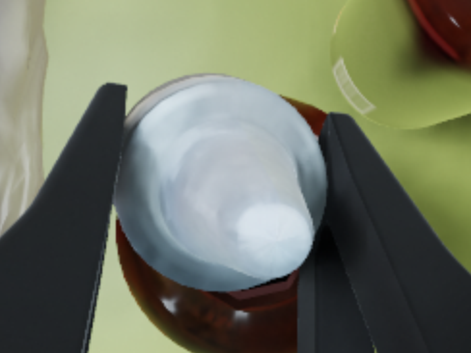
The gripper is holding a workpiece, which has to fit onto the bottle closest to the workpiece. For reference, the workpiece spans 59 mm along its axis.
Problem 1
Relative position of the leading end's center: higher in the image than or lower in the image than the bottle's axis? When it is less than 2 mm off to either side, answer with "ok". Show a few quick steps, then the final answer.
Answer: Leading end at x=206, y=170, bottle at x=250, y=235
Gap along the axis ≈ 6.3 mm
Pushed straight on, it lands at x=208, y=172
Its miss has a component of 62.5 px up in the image
Scale that way ≈ 6.73 px/mm
Offset = 62.5 / 6.73 = 9.3 mm
Answer: Higher
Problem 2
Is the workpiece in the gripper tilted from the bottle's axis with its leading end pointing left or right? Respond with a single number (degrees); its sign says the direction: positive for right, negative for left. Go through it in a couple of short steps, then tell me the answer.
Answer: Leading end at x=206, y=170
50 mm back along its center line: x=262, y=228
If it were straight, that would be at x=173, y=147
The difference has a component of 87.8 px right
At about 10.64 px/mm, that's 87.8 / 10.64 = 8.3 mm
Its back end leans asin(8.3 / 50) = 10° that way, so its leading end points left
Answer: -10
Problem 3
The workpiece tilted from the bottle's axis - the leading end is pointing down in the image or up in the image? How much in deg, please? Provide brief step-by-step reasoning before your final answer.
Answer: Leading end at x=206, y=170
50 mm back along its center line: x=262, y=228
If it were straight, that would be at x=173, y=147
The difference has a component of 80.4 px down in the image
At about 10.62 px/mm, that's 80.4 / 10.62 = 7.6 mm
Its back end leans asin(7.6 / 50) = 9° that way, so its leading end points up in the image
Answer: Up, 9°
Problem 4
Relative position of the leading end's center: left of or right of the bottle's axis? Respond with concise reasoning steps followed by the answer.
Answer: Leading end at x=206, y=170, bottle at x=250, y=235
Gap along the axis ≈ 6.3 mm
Pushed straight on, it lands at x=208, y=172
Its miss has a component of 41.8 px left
Scale that way ≈ 6.75 px/mm
Offset = 41.8 / 6.75 = 6.2 mm
Answer: Left
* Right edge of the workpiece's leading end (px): x=302, y=168
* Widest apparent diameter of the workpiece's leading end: 196 px
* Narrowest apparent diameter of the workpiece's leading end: 191 px
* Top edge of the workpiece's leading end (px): x=207, y=72
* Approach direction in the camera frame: [0.06, 0.15, 0.99]
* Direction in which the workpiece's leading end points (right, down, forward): [-0.10, 0.00, 0.99]
